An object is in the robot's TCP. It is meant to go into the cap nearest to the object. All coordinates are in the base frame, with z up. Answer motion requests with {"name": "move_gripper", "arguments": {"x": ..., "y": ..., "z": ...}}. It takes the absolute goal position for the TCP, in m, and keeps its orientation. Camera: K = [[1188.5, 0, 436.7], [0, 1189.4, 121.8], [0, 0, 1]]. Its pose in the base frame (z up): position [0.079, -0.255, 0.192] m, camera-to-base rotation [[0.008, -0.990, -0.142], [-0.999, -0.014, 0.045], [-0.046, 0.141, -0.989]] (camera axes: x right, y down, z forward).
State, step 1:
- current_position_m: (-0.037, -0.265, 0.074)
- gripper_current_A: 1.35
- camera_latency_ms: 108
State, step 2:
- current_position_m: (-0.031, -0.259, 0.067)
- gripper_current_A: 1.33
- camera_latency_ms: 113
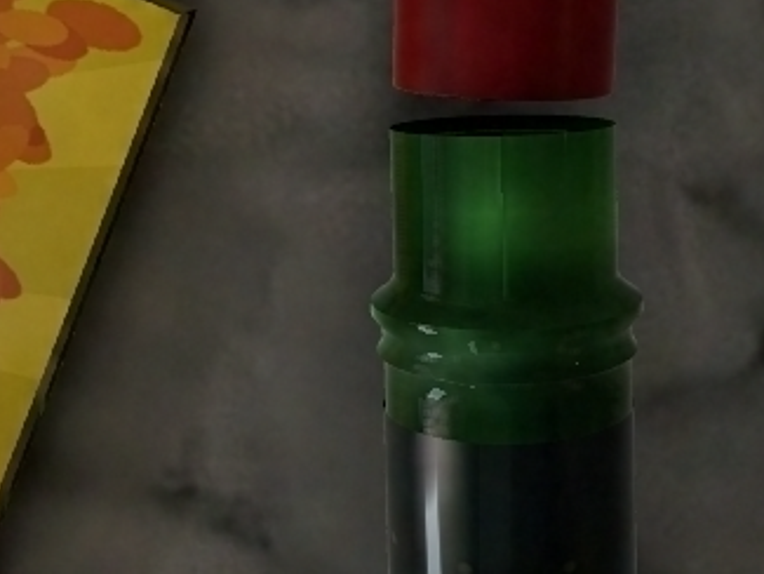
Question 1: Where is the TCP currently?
(-0.031, -0.259, 0.067)
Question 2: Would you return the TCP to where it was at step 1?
{"name": "move_gripper", "arguments": {"x": -0.037, "y": -0.265, "z": 0.074}}
